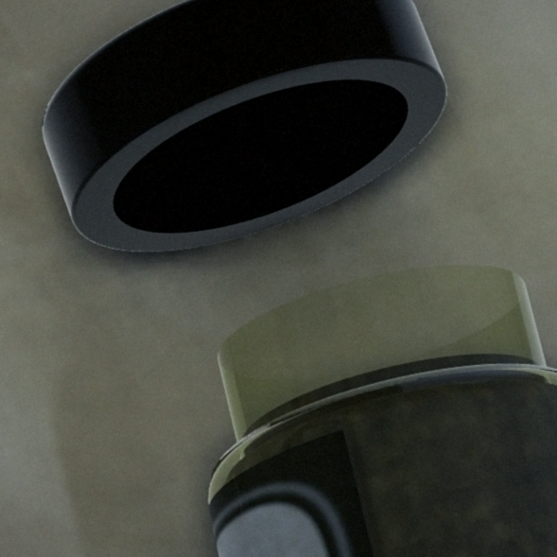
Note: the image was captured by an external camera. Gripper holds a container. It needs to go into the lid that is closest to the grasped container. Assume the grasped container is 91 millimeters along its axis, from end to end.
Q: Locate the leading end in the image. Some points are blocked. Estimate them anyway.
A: (371, 323)

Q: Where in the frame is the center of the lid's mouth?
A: (261, 158)

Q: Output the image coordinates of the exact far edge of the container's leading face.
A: (386, 364)

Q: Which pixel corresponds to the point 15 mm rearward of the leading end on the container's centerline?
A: (403, 453)

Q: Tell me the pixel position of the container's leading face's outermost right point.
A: (525, 284)

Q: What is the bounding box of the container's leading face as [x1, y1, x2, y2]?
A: [217, 264, 525, 379]

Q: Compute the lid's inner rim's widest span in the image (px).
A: 314

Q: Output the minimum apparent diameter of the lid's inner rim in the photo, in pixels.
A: 114

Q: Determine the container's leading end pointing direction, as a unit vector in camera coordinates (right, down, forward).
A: [-0.22, -0.92, 0.31]

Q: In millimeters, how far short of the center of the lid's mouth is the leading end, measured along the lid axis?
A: 23.8 mm

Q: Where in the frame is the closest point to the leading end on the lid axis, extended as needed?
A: (332, 347)

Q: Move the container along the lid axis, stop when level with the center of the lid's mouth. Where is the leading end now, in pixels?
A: (299, 134)

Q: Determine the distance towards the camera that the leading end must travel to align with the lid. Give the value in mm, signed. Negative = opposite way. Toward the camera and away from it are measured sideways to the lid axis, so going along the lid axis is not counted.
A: -2.7

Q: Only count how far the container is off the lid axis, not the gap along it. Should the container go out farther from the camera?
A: Yes

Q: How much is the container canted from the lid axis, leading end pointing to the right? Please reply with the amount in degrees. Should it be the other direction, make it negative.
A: 7

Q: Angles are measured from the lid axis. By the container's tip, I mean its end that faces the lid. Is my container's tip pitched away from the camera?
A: No.

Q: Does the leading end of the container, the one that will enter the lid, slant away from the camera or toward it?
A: toward

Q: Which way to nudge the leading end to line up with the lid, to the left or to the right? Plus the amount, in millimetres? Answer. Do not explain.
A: 4.9 mm left

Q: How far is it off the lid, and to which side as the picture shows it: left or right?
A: 4.9 mm to the right
